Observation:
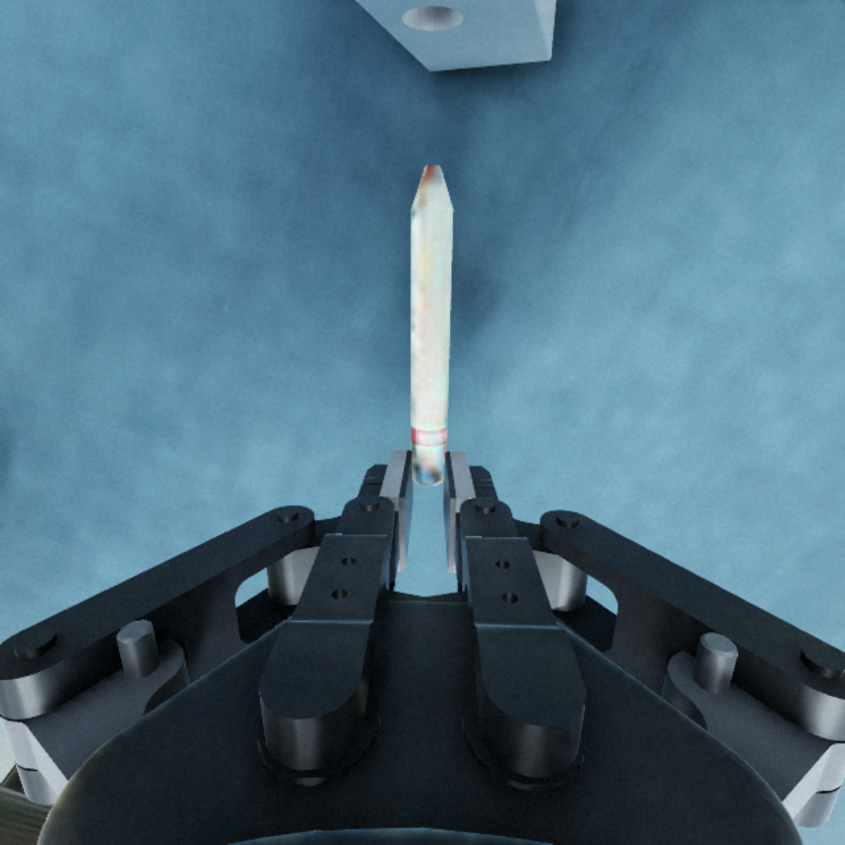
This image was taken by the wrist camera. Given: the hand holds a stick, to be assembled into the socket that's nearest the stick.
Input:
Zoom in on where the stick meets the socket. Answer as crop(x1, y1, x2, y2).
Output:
crop(290, 0, 670, 380)
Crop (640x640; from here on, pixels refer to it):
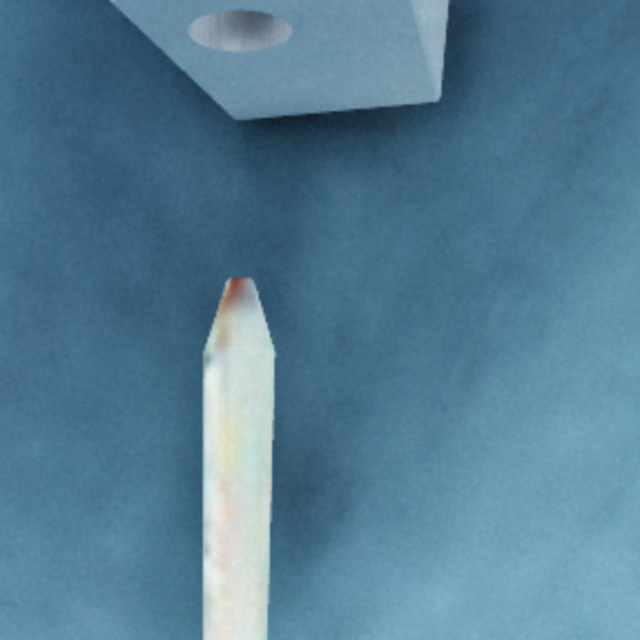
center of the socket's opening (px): [240, 32]
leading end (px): [240, 279]
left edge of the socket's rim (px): [188, 32]
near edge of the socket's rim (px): [240, 9]
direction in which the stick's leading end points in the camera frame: [0.01, -0.95, -0.30]
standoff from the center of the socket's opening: 32.3 mm
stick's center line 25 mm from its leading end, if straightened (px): [238, 443]
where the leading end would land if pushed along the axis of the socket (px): [243, 27]
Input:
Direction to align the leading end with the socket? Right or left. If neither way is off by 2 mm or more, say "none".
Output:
none
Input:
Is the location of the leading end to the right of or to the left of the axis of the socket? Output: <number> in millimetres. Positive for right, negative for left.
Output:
0.4
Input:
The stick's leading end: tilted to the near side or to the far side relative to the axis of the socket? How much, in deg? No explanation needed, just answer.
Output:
5 deg to the far side
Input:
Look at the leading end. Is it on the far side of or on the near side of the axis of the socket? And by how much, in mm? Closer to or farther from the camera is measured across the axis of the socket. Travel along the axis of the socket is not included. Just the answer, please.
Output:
1.7 mm to the near side
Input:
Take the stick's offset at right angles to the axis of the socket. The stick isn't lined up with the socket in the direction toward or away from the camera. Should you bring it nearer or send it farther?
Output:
Farther
